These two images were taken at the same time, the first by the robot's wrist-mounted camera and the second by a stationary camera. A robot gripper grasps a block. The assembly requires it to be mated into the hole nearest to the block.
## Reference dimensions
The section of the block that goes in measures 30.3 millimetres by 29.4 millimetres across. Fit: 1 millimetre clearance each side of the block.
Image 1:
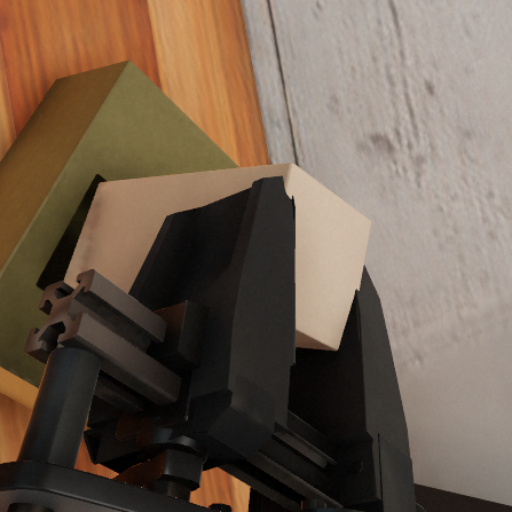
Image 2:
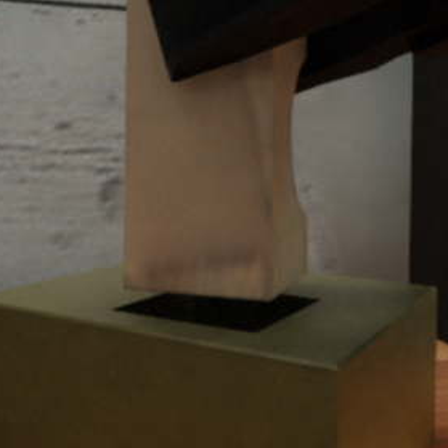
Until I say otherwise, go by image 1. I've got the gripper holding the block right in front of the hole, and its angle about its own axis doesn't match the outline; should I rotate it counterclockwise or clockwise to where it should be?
Rotate it 9.1° clockwise.

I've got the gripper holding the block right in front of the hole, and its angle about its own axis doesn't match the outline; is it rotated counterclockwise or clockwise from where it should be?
It's rotated 9.1° counterclockwise from where it should be.

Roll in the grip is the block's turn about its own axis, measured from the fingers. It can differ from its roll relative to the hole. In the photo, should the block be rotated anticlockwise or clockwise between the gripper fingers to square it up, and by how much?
It should be rotated 8.8° clockwise between the fingers.

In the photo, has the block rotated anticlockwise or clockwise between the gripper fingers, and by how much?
It has rotated 8.8° anticlockwise between the fingers.

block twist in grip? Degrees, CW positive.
-8.8°
